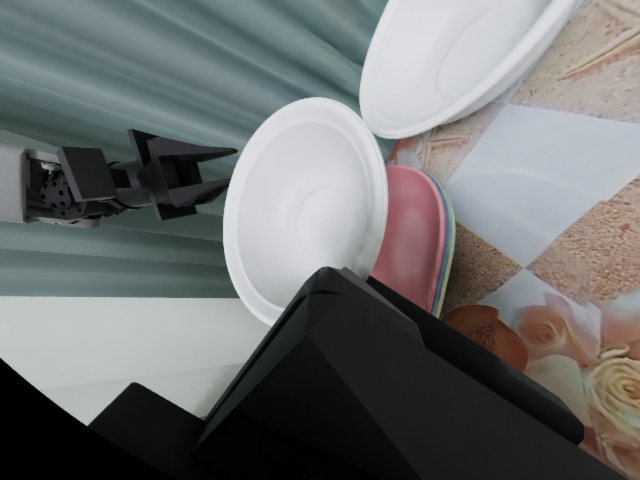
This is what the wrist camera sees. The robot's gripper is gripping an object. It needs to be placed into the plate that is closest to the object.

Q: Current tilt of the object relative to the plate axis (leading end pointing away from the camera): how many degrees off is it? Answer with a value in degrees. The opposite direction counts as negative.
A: +21
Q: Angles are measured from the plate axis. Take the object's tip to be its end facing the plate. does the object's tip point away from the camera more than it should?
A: yes
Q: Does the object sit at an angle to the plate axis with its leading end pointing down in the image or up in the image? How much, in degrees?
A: Up, 2 degrees
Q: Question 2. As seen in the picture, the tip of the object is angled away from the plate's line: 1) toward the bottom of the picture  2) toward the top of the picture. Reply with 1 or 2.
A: 2
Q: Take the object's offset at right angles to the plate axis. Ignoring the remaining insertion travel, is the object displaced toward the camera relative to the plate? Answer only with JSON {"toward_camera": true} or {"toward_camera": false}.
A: {"toward_camera": false}
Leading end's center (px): (322, 223)
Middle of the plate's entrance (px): (350, 258)
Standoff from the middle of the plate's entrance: 29 mm
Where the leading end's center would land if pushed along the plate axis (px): (351, 229)
